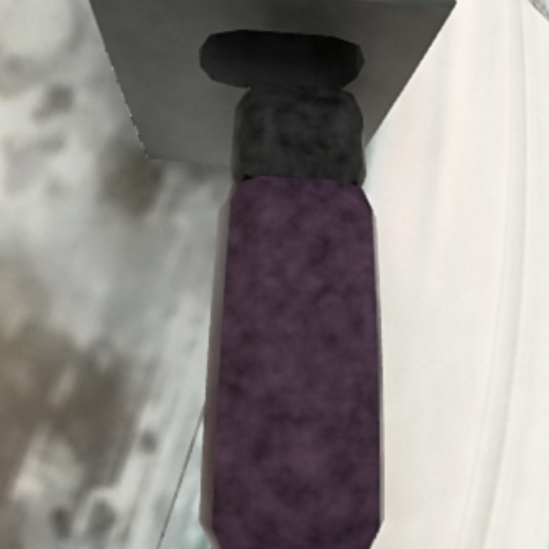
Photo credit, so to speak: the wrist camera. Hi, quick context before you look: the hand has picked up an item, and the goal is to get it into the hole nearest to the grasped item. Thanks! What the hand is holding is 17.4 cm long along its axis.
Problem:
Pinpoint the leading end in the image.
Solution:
(298, 96)
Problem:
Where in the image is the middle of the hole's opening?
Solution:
(281, 64)
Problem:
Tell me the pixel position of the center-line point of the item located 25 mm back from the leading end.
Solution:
(295, 264)
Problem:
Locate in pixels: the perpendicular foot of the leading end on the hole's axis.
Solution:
(280, 71)
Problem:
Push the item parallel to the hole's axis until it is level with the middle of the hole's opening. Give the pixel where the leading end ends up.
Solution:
(298, 89)
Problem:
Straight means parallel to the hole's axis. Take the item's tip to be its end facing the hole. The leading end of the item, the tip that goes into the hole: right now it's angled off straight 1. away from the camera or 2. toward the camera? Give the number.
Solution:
1
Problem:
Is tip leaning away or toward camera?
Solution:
away
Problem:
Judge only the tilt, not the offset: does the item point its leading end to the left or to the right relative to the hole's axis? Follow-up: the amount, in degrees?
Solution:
0°
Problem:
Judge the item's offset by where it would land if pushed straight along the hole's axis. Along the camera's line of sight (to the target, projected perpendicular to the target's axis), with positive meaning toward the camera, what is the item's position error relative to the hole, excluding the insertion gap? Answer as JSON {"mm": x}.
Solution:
{"mm": -7.6}
